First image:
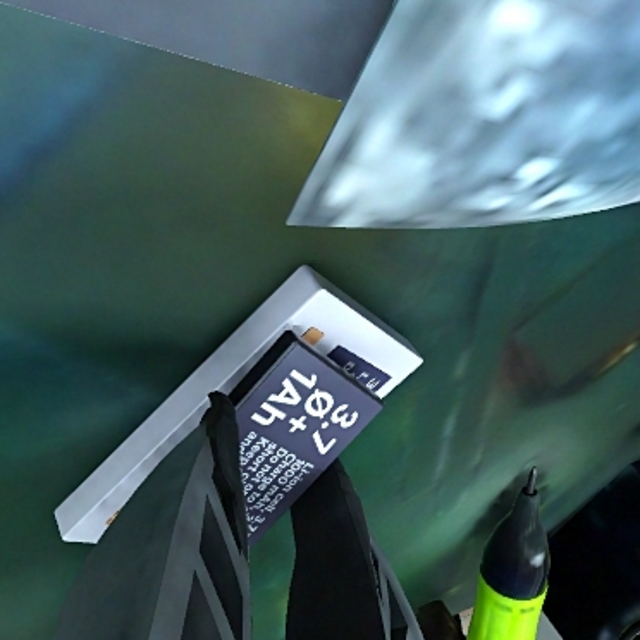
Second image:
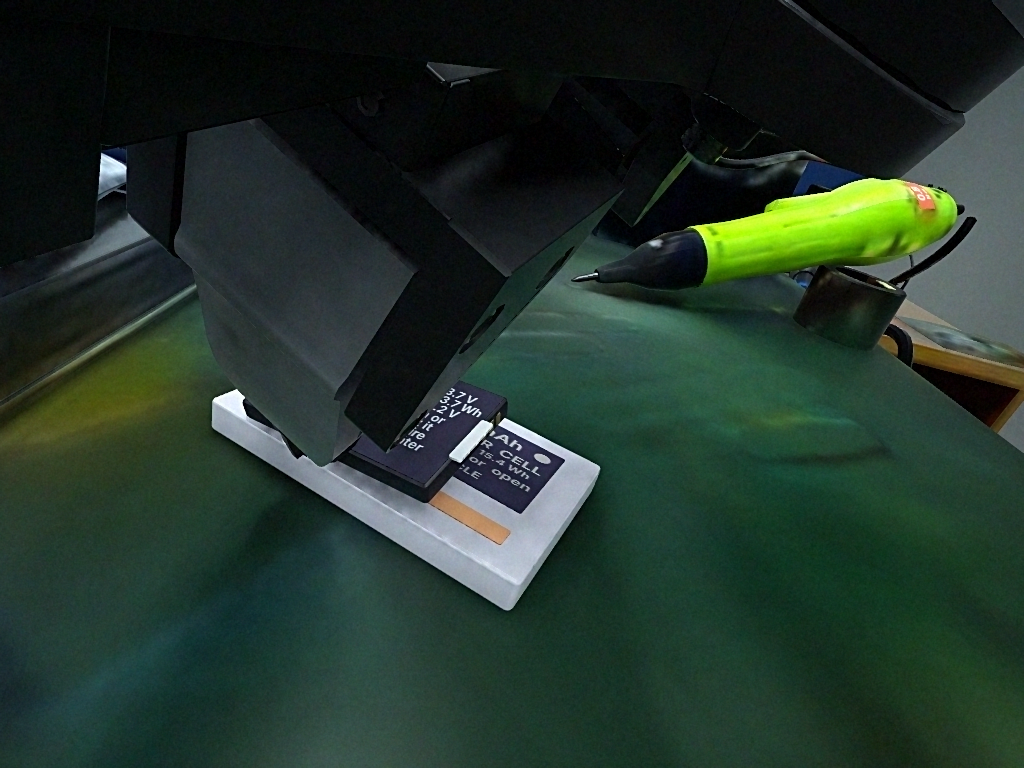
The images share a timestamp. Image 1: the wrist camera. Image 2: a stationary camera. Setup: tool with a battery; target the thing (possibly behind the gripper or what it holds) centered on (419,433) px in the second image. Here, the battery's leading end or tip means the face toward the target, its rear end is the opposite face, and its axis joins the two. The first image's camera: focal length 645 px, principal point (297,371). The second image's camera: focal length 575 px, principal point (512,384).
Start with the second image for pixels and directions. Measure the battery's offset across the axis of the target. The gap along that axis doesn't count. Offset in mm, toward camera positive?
6 mm
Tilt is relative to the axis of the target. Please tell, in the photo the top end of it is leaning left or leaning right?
left
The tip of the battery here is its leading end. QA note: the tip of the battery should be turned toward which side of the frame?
Left
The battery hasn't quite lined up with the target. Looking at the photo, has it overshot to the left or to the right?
It has overshot to the left.
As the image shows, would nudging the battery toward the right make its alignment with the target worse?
No
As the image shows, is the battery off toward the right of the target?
No
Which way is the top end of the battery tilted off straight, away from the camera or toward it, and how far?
Toward the camera, 9 degrees
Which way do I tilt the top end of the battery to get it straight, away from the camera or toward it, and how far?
Away from the camera, 9 degrees
